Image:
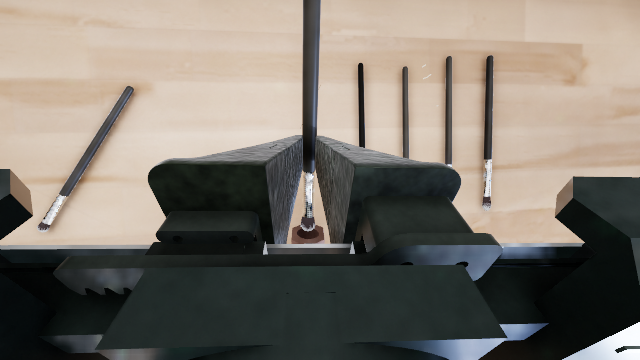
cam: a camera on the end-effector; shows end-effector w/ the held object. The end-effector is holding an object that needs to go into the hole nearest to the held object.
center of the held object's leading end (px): (308, 230)
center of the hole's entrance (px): (307, 233)
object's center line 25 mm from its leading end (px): (308, 205)
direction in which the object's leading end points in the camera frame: [-0.04, 0.81, 0.59]
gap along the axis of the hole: 2.0 mm
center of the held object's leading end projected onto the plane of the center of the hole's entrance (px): (308, 232)
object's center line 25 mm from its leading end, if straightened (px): (308, 201)

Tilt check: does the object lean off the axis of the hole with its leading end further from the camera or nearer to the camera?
further
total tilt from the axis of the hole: 8.6°
